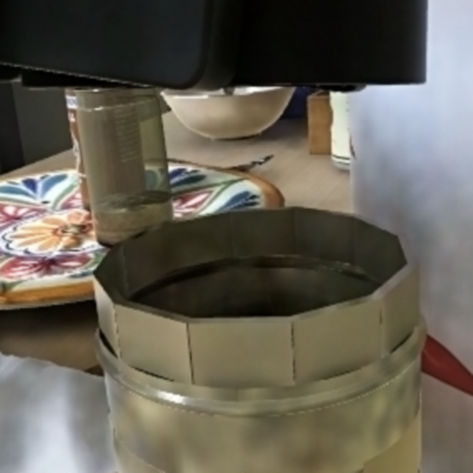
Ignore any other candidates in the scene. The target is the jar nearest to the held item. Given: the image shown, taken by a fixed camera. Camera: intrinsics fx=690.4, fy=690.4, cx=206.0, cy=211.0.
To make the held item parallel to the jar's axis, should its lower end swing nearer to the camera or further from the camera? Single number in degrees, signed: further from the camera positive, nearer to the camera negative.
7
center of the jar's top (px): (252, 253)
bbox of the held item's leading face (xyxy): [21, 83, 425, 89]
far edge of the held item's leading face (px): (223, 87)
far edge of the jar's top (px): (247, 207)
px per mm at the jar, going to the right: 7.2
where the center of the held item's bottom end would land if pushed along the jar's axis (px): (235, 254)
